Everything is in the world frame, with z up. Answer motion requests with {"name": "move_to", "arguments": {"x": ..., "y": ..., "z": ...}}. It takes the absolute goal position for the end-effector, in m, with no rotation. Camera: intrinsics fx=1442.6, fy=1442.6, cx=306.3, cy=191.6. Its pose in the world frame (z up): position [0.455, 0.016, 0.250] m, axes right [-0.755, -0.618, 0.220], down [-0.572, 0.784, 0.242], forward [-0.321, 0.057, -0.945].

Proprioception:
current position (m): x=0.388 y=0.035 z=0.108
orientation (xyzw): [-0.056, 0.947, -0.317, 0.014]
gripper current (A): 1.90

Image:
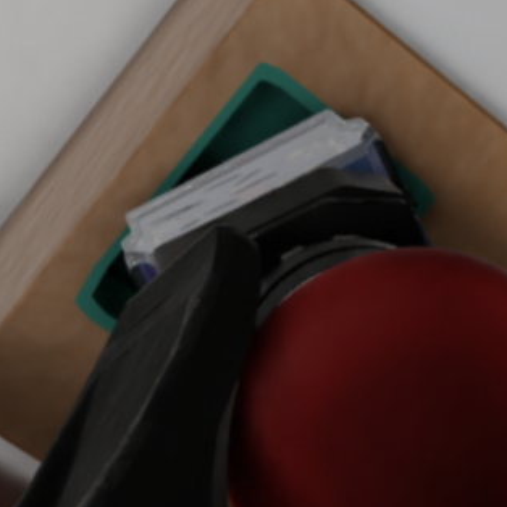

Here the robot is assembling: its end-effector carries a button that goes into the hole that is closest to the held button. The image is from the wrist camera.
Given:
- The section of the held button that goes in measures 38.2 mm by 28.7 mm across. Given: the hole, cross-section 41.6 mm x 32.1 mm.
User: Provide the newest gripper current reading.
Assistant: 1.90 A
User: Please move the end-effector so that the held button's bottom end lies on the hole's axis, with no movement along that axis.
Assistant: {"name": "move_to", "arguments": {"x": 0.388, "y": 0.037, "z": 0.108}}
